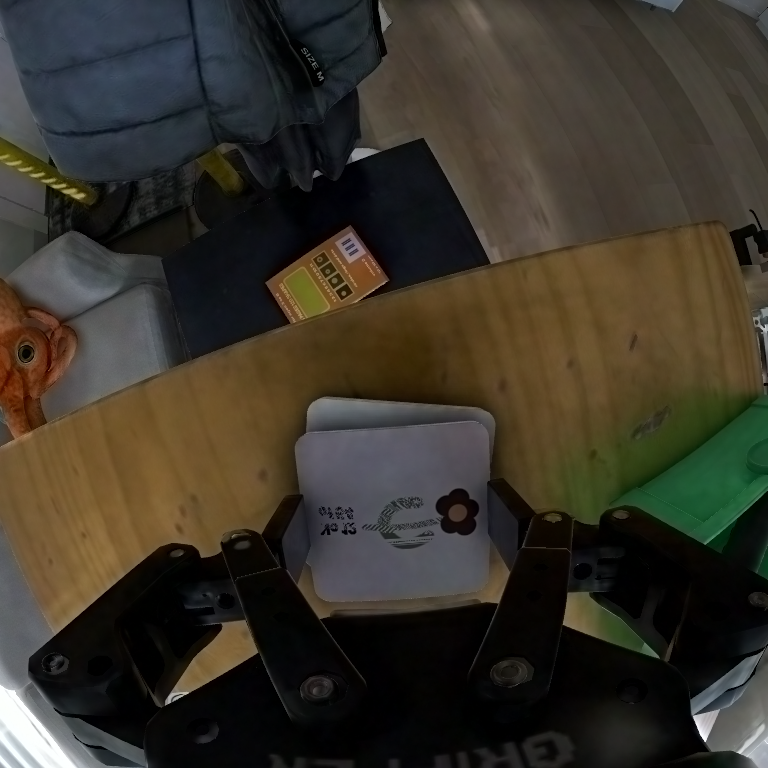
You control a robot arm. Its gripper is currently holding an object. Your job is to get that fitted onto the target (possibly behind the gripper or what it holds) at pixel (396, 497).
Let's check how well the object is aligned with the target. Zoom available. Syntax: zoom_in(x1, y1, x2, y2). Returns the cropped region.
zoom_in(210, 300, 570, 660)
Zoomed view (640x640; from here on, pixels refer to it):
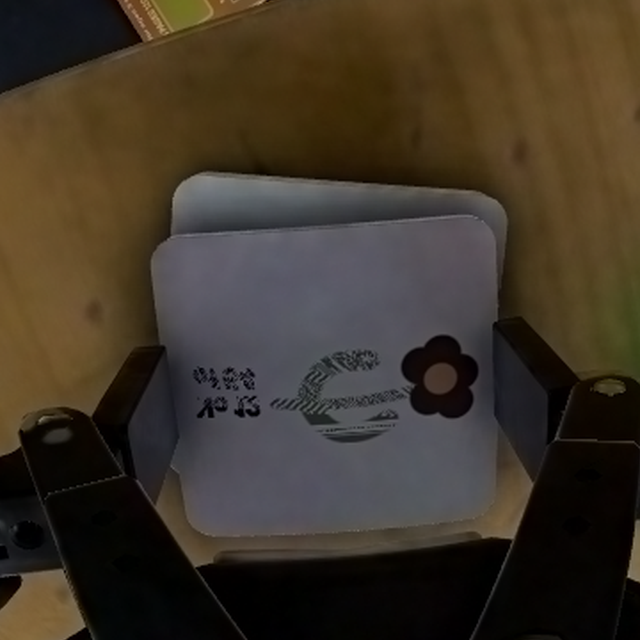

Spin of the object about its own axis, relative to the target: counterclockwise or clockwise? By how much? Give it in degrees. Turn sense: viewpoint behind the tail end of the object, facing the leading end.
Counterclockwise, 9°

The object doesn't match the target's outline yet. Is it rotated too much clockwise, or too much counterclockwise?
It's rotated too much counterclockwise.

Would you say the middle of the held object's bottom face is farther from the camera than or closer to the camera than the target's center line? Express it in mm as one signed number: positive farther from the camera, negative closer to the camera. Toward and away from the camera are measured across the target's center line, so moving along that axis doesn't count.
+8

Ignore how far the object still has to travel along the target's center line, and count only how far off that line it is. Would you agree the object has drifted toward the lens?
No

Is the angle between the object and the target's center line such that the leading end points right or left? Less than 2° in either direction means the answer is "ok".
ok
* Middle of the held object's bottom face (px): (332, 387)
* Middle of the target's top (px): (331, 350)
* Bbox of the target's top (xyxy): [162, 169, 515, 497]
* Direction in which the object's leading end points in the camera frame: [0.01, -0.05, 1.00]
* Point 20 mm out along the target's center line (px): (332, 386)
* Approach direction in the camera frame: [0.02, -0.04, 1.00]
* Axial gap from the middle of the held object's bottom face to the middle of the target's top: 2 mm
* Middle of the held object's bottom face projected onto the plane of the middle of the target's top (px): (332, 383)
